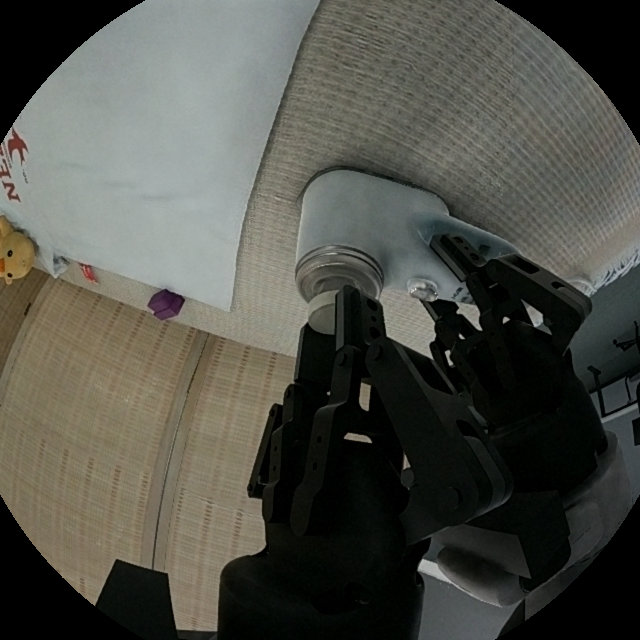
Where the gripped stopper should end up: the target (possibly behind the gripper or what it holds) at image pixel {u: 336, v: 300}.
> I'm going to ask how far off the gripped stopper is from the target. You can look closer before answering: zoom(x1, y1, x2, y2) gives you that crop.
zoom(300, 260, 400, 360)
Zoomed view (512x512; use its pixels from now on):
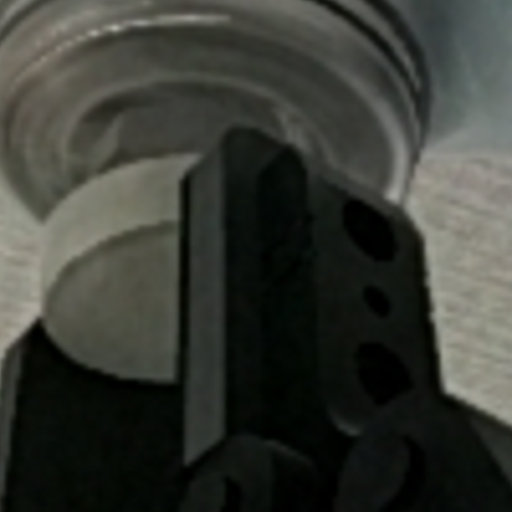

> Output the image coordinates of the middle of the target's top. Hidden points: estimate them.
(188, 208)

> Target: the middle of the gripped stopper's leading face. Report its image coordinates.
(176, 247)

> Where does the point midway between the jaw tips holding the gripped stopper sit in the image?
(186, 320)

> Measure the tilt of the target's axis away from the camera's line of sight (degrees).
53°

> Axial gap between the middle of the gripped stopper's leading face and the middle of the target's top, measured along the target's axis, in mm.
8 mm

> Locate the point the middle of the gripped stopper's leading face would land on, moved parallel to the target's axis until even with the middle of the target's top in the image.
(183, 192)

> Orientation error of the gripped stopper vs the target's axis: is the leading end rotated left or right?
left

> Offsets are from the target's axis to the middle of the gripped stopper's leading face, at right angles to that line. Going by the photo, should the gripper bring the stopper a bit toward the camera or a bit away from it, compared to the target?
A bit away from the camera, 3 mm.

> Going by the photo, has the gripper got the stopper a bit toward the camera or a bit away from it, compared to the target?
A bit toward the camera, 3 mm.

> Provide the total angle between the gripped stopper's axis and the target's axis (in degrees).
12°

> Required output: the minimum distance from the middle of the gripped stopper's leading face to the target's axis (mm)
3 mm
